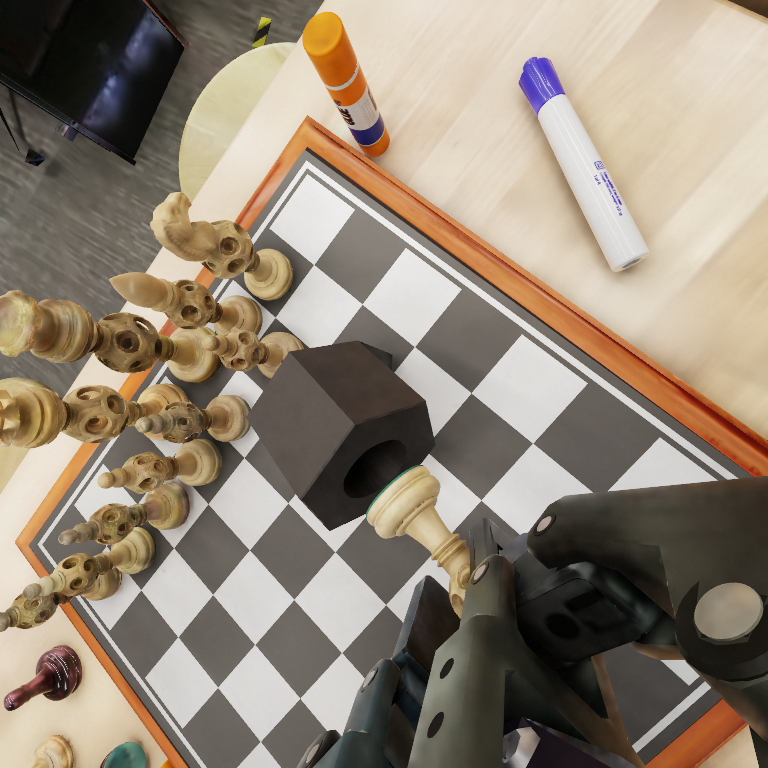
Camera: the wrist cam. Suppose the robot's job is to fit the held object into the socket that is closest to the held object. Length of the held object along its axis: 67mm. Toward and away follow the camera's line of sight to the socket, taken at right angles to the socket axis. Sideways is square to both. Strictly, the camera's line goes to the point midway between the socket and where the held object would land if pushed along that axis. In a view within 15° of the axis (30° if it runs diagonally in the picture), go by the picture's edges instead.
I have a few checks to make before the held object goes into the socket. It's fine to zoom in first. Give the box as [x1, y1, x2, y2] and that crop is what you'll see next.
[280, 420, 530, 670]
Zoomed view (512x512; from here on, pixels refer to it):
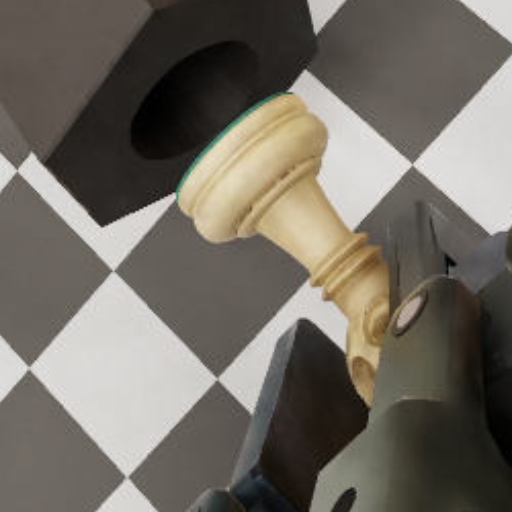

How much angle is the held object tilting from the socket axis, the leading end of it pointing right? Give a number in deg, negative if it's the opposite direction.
-0.5

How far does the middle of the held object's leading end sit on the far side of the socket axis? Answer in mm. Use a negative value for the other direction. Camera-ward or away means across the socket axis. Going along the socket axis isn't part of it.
-0.7

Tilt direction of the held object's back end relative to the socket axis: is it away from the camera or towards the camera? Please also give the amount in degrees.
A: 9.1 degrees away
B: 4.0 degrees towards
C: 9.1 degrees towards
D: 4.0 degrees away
A

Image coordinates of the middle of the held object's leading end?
[236, 145]

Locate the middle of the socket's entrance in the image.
[198, 100]

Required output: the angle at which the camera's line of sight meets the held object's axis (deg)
74.6

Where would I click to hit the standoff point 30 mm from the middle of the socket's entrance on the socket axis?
[307, 227]

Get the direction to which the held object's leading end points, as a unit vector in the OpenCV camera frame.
[-0.64, -0.62, 0.46]

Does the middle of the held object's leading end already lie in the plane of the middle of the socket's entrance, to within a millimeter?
no

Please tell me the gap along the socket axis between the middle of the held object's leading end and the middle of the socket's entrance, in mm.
11.8

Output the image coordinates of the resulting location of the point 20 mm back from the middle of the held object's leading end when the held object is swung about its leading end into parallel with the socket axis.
[313, 235]

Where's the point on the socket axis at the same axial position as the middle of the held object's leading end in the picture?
[237, 146]

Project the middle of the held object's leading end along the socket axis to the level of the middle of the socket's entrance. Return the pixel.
[196, 99]
